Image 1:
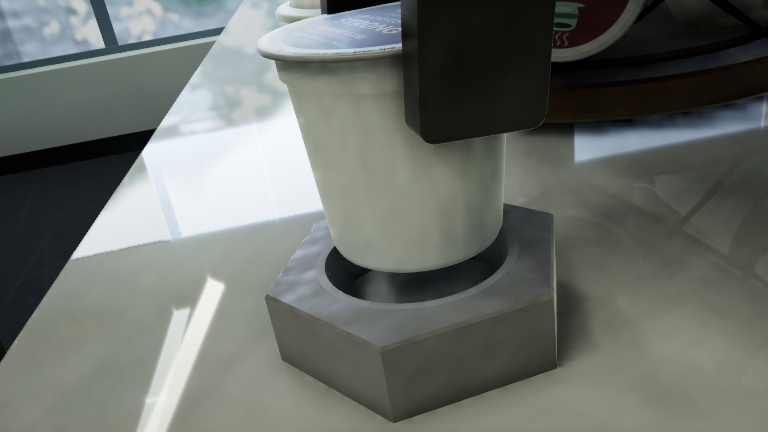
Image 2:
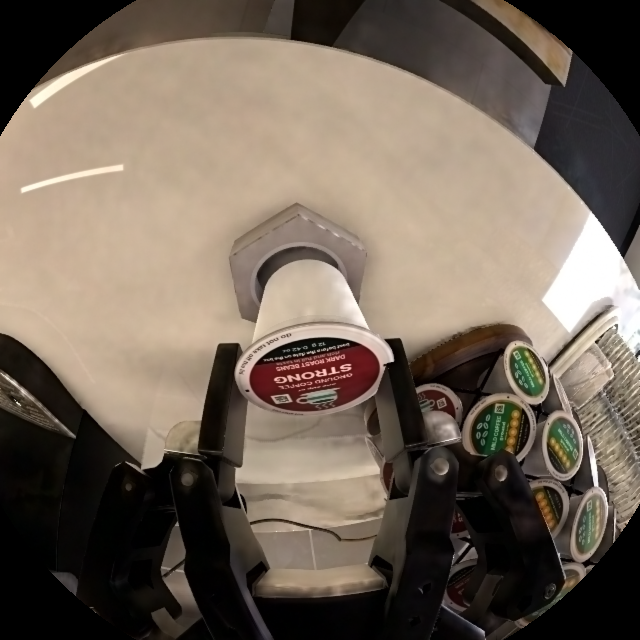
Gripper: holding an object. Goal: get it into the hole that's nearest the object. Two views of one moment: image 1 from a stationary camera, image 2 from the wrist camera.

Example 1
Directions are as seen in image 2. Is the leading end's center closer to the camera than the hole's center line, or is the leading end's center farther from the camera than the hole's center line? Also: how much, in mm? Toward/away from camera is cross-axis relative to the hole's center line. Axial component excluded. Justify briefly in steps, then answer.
Image 2: leading end at [305, 294], hole at [299, 286]
Image 1: leading end at [417, 231], hole at [415, 251]
Let g be the gap along the axis, d the offset away from image 2's camera, and s the offset to the right in image 2
s ≈ 2.5 mm
In image 2 it looks 3.5 mm out along the axis: 0.58 g + 0.82 d - 0.02 s = 3.5
In image 1 it looks 4.4 mm out along the axis: 0.88 g + 0.17 d + 0.45 s = 4.4
Solving: g = 3.3 mm, d = 2.0 mm
=> 2.0 mm farther
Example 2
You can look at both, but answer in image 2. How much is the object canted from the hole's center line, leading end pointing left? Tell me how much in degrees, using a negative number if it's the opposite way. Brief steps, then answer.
Leading end at [305, 294]
30 mm back along its center line: [312, 347]
If it were straight, that would be at [313, 346]
The difference has a component of 1.8 px left
At about 2.88 px/mm, that's 1.8 / 2.88 = 0.6 mm
Its tail end leans asin(0.6 / 30) = 1° that way, so its leading end points right
=> -1
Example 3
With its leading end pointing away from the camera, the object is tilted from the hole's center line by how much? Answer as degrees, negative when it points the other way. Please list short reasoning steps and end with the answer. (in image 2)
If it were straight, the object would be seen about 37° from end-on
It's seen about 38° from end-on
Its tail end leans 38 - 37 = 1° farther from the camera, so its leading end points closer to the camera
=> -1
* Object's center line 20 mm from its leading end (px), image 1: [406, 144]
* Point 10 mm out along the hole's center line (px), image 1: [409, 210]
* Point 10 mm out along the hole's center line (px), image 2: [300, 301]
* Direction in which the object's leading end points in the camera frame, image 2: [-0.11, -0.68, 0.72]
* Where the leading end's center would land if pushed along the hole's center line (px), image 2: [305, 289]
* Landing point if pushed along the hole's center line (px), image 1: [419, 244]
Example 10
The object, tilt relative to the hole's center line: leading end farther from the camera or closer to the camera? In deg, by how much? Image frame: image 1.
1° farther
